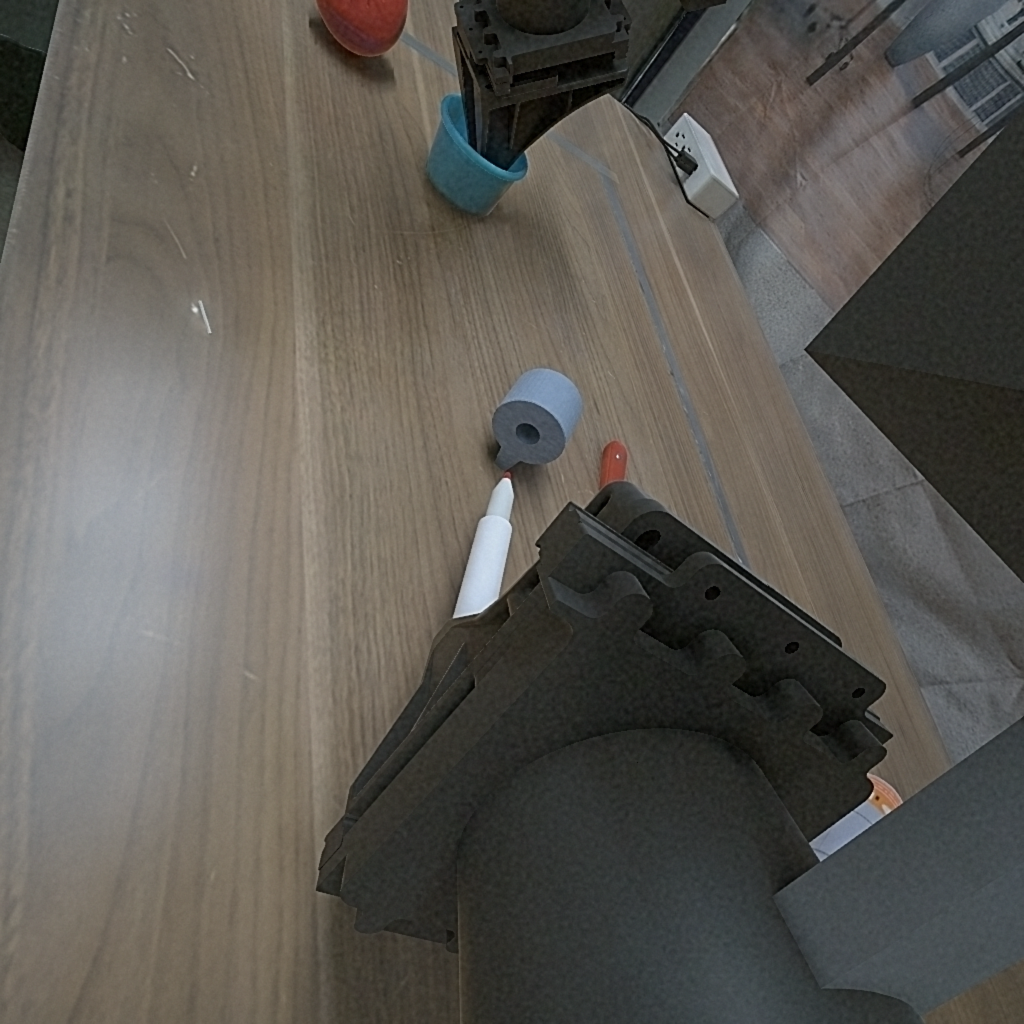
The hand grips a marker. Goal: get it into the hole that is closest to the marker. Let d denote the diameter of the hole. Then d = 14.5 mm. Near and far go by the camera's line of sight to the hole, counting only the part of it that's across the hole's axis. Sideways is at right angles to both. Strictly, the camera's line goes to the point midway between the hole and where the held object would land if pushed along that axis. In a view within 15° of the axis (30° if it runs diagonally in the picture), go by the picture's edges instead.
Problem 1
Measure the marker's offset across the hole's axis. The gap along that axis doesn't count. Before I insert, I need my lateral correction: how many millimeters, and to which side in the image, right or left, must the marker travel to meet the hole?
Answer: 1.7 mm, left

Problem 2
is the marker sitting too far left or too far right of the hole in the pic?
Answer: too far right

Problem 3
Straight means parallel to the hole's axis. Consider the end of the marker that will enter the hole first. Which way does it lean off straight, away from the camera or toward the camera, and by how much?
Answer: Away from the camera, 7°

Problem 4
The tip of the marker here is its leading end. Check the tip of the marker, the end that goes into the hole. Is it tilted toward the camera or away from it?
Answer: Away from it

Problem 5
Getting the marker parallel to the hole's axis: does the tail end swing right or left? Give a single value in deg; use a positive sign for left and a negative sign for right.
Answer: +12

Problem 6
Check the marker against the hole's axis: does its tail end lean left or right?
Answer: right

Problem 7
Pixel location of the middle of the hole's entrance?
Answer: [527, 434]

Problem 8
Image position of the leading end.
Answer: [508, 472]

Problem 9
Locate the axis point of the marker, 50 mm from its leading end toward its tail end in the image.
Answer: [490, 545]

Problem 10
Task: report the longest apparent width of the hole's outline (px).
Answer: 26 px

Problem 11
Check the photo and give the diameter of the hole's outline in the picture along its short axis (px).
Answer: 19 px

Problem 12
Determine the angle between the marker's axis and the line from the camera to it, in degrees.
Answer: 42°

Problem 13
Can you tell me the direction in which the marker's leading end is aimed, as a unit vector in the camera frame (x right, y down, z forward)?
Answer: [0.15, -0.71, 0.68]

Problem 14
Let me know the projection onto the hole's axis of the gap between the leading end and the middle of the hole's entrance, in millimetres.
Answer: 32.7 mm

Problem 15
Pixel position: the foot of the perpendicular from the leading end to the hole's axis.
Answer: [505, 470]

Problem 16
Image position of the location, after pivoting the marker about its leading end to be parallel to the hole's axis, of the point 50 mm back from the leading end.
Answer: [466, 542]

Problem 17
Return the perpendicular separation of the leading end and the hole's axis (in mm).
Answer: 1.7 mm
